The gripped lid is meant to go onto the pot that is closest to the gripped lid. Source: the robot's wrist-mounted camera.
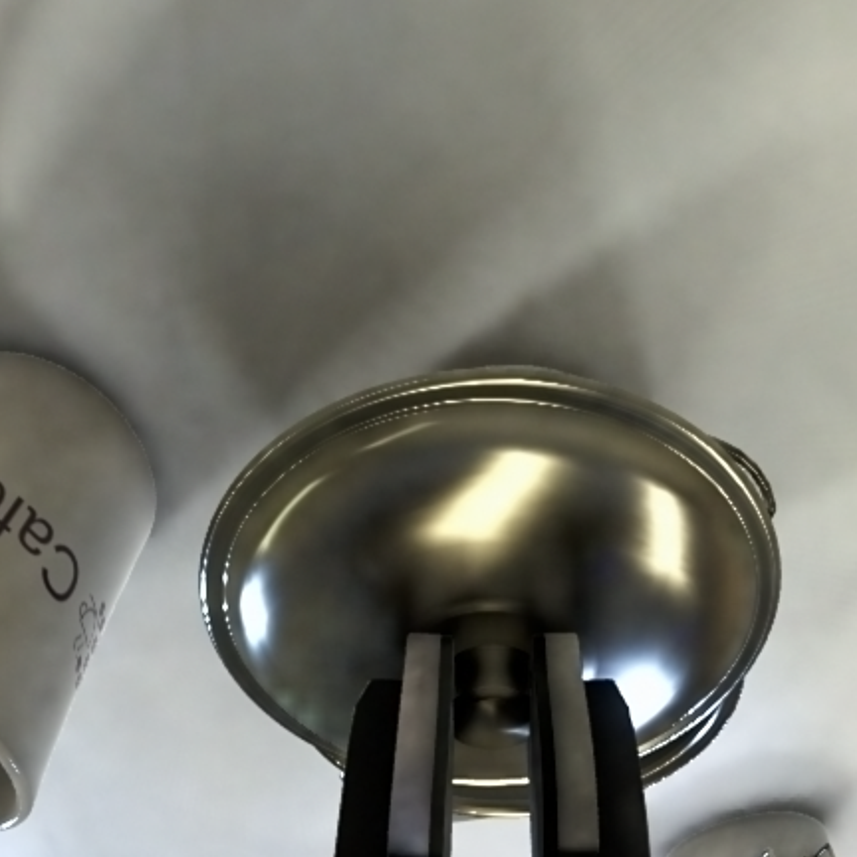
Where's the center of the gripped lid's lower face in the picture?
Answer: (491, 634)
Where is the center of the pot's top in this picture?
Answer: (516, 709)
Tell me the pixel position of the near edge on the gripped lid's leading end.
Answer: (477, 367)
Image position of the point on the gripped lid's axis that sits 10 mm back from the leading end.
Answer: (492, 682)
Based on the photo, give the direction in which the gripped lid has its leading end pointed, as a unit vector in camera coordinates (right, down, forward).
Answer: [0.01, -0.66, 0.75]
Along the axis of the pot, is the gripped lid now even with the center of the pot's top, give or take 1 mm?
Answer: no
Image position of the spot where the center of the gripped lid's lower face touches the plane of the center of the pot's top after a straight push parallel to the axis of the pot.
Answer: (490, 598)
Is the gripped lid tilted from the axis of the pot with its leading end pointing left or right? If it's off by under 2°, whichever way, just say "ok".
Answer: ok
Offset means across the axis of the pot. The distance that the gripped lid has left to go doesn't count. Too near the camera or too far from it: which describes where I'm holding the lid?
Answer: Too near the camera.
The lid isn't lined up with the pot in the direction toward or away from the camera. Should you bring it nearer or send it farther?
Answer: Farther
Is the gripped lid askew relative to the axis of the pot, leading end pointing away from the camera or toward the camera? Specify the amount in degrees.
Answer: 0°
